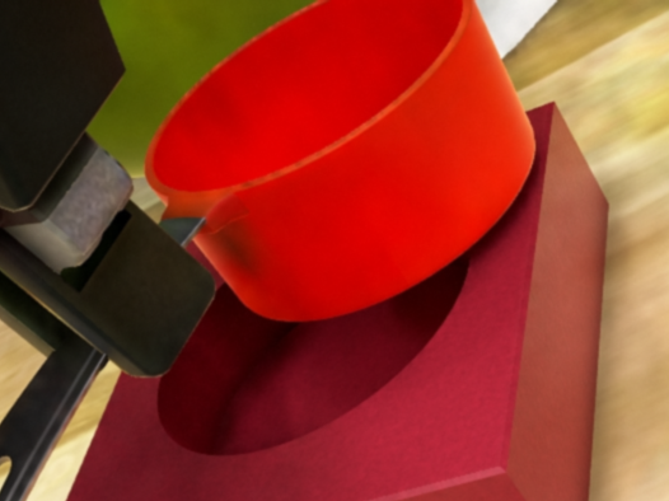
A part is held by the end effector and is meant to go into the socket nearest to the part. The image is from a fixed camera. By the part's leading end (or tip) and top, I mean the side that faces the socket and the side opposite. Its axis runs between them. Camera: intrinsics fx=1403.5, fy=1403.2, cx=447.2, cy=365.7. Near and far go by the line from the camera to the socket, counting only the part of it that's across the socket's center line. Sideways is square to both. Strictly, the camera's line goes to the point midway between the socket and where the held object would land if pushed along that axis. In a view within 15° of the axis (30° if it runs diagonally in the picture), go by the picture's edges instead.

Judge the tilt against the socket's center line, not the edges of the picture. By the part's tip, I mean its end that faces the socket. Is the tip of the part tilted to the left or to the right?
The tip is tilted to the left.

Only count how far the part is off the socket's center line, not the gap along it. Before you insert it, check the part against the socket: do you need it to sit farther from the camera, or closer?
Closer

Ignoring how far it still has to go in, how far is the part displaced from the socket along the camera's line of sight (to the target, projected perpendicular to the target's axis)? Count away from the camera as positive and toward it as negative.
+14.4 mm

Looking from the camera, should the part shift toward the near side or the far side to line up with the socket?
Near side

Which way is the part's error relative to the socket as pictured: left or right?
Right

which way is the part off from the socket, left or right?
right

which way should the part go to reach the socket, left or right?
left
